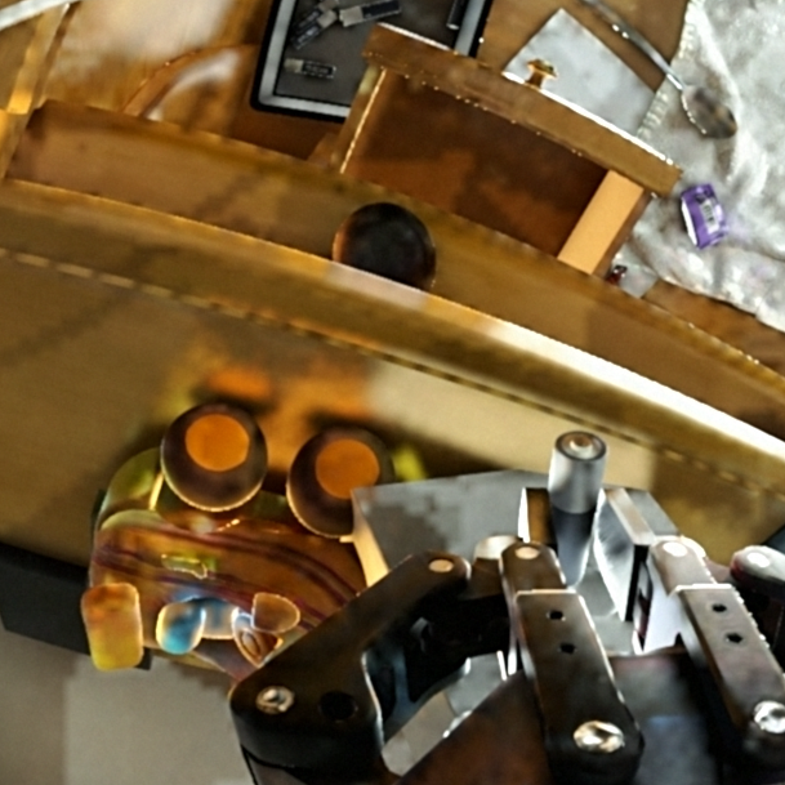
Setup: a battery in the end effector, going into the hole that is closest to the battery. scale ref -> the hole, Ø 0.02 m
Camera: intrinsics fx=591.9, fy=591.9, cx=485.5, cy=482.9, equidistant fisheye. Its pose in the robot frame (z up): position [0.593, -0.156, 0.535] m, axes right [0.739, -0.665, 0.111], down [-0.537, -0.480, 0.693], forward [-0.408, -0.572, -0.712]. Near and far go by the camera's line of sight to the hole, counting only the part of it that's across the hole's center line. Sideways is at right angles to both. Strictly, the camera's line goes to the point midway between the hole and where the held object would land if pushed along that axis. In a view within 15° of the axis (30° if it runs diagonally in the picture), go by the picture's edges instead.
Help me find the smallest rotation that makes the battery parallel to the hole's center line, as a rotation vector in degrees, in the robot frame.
[2, -3, -16]

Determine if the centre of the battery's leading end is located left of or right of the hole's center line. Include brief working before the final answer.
Leading end at (560, 571), hole at (592, 591)
Gap along the axis ≈ 4.0 mm
Pushed straight in, it lands at (555, 579)
Its miss has a component of 37.3 px left
Scale that way ≈ 3.1 px/mm
Offset = 37.3 / 3.1 = 12.0 mm
Answer: left

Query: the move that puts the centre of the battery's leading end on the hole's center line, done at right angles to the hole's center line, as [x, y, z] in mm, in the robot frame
[6.4, -10.8, 3.5]

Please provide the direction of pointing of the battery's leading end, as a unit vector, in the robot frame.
[-0.69, -0.72, 0.06]
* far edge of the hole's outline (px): (604, 573)
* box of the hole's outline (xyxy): [564, 566, 620, 616]
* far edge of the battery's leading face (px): (570, 557)
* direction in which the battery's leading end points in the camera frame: [-0.02, 0.76, 0.65]
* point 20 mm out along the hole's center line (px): (620, 552)
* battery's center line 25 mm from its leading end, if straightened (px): (594, 518)
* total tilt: 16 degrees
